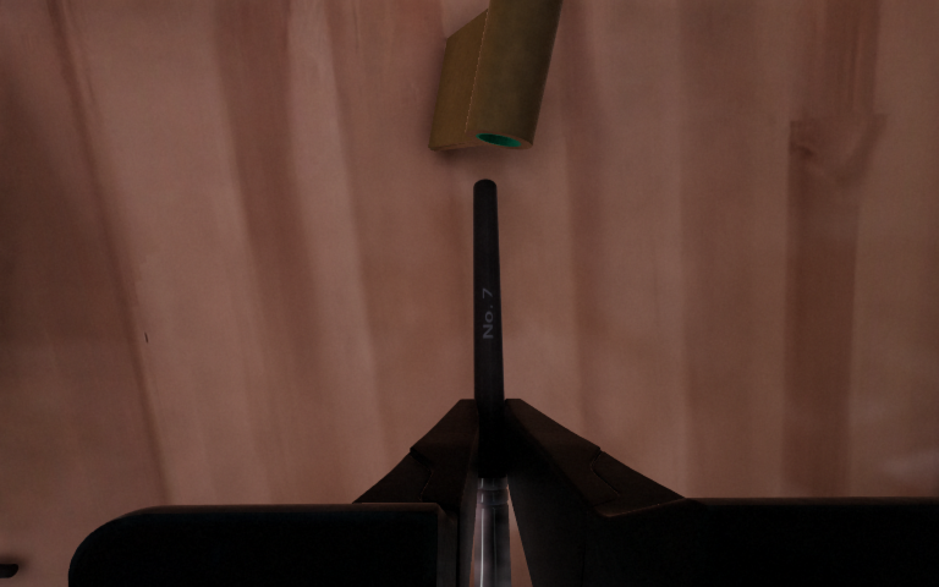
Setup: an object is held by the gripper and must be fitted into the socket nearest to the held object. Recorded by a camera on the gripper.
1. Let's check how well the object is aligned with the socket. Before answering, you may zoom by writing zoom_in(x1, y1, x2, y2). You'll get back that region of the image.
zoom_in(400, 90, 600, 290)
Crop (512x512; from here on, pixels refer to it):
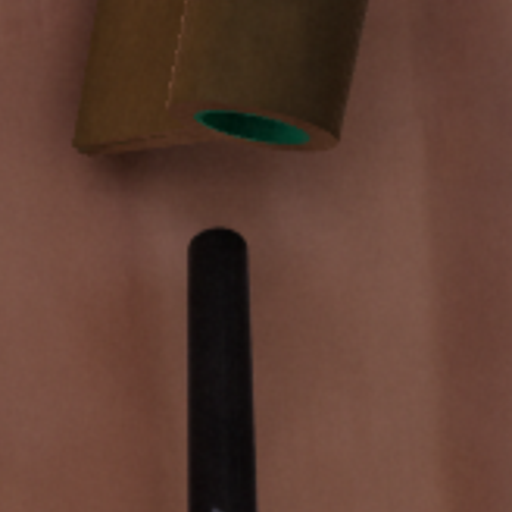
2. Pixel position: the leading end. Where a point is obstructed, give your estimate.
(217, 234)
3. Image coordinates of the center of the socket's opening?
(252, 128)
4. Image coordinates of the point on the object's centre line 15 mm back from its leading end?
(219, 351)
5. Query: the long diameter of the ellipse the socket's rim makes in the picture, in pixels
104
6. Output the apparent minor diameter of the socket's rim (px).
23
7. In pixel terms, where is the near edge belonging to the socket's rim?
(254, 116)
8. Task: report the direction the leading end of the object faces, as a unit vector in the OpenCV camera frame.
[-0.01, -0.95, 0.30]
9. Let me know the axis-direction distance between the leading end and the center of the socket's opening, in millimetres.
12.3
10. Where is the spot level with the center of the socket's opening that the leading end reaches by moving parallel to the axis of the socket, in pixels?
(238, 125)
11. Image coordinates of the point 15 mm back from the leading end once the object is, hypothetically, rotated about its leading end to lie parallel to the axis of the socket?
(192, 362)
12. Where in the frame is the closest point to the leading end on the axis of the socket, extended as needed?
(230, 236)
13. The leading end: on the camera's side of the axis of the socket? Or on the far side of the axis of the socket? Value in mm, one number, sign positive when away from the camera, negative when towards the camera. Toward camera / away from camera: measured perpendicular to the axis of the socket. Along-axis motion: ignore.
0.2
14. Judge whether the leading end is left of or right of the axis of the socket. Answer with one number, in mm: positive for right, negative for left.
-1.6
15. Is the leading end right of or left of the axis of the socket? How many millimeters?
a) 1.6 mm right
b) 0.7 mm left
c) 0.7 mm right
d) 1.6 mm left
d
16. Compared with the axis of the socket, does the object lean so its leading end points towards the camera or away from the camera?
away
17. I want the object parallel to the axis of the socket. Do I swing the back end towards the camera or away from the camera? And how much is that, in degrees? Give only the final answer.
26.5° away
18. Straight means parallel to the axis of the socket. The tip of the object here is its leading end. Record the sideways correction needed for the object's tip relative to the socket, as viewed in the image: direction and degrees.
Right, 10.9°
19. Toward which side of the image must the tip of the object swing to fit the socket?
Right
